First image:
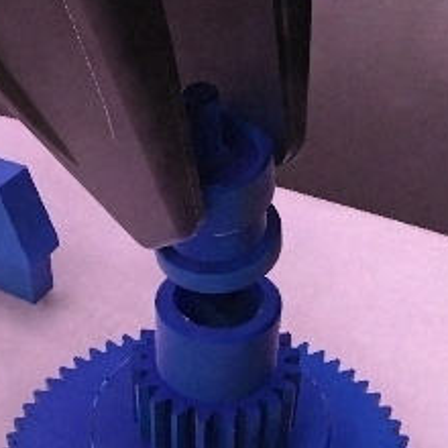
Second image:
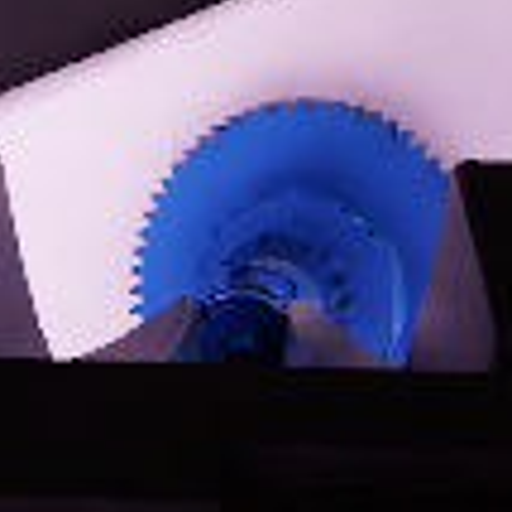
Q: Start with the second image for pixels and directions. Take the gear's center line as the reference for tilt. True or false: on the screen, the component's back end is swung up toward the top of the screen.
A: True
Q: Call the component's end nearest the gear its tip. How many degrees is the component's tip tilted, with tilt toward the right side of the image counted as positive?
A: -13°
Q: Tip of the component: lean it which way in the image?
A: Right
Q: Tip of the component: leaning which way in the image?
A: Left
